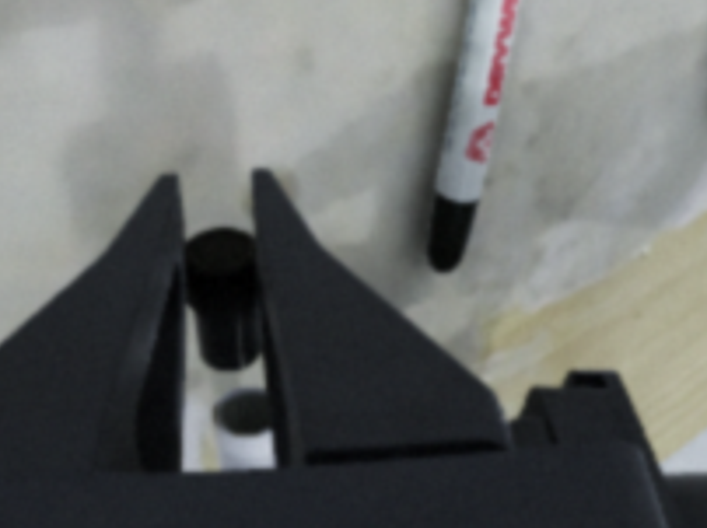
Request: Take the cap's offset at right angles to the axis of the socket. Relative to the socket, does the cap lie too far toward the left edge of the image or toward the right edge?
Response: It lies too far toward the left edge.
